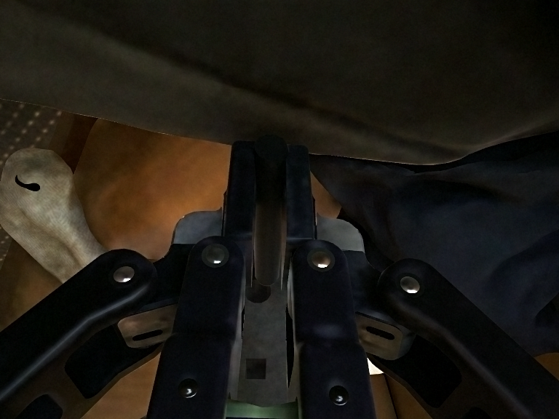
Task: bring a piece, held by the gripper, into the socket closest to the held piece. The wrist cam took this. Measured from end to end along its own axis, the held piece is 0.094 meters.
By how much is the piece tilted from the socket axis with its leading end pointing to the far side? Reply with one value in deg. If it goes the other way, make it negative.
7
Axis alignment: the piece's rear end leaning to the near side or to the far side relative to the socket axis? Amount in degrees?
7 degrees to the near side
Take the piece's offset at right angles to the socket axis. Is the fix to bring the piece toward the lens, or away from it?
Toward the lens, 2.5 mm.
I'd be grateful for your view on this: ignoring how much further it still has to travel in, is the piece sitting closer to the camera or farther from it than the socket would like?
farther
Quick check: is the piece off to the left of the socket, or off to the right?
It's off to the right.
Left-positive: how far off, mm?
-4.1 mm
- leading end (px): (266, 276)
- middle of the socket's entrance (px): (257, 291)
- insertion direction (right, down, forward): [-0.04, 0.62, 0.79]
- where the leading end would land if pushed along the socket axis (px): (266, 286)
